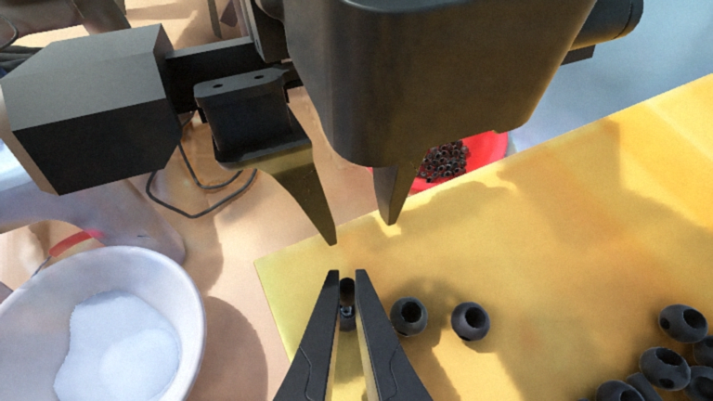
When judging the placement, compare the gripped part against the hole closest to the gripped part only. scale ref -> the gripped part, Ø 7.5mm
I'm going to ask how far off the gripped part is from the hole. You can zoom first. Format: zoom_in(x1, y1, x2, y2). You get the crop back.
zoom_in(300, 250, 400, 350)
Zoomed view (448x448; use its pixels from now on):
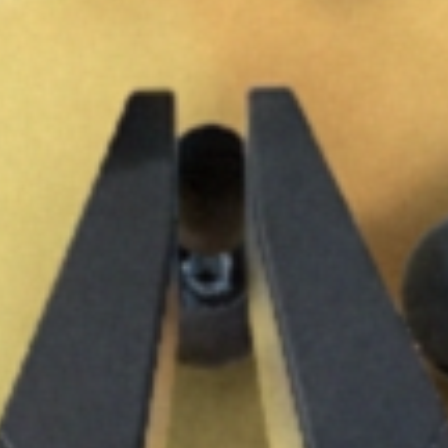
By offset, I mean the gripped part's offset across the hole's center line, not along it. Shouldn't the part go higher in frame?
No
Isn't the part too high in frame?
Yes
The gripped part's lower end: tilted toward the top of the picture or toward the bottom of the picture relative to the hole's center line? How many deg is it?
Down, 12°
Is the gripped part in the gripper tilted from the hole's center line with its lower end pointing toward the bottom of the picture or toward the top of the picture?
Down
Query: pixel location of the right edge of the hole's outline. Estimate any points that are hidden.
[254, 262]
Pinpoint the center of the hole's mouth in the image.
[208, 261]
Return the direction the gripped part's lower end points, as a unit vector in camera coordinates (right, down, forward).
[-0.02, 0.67, 0.74]
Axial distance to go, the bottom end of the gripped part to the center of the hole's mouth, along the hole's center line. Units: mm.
Unclear from nearly end-on: probably 0 to 11 mm. A look from the side would settle it.
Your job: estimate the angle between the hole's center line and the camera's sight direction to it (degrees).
14°
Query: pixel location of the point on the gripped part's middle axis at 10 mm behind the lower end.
[210, 172]
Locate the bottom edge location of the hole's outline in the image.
[207, 308]
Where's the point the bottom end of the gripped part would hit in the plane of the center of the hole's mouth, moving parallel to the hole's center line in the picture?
[208, 243]
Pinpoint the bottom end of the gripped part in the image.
[210, 222]
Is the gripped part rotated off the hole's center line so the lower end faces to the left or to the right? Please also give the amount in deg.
Right, 1°
